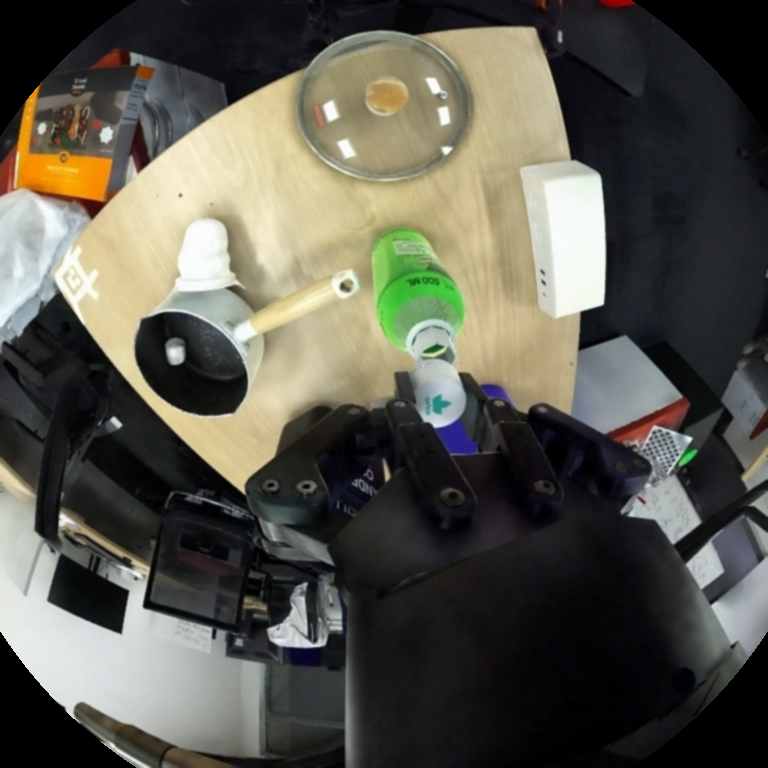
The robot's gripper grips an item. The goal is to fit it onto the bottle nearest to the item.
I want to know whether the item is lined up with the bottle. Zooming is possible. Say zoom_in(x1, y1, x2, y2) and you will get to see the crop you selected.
zoom_in(390, 320, 500, 430)
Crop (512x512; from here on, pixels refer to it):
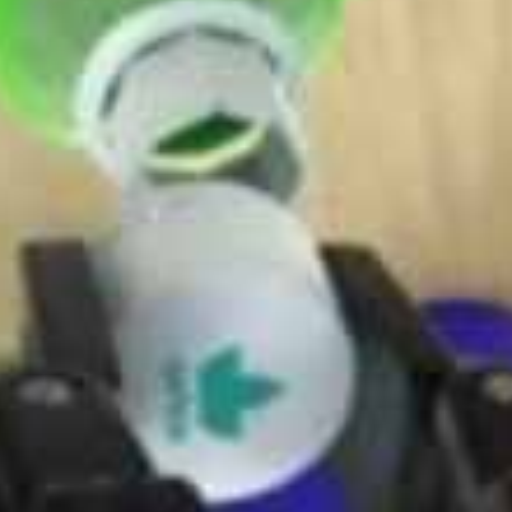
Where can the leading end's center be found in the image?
[195, 293]
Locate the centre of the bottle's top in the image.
[219, 184]
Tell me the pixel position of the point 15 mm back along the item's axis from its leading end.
[215, 365]
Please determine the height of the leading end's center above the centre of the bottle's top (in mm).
17.7
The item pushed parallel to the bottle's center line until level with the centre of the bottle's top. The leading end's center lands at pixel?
[171, 202]
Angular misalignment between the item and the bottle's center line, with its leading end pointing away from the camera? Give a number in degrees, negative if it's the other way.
9
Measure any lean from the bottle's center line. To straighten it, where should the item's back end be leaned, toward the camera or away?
It should be leaned away from the camera.
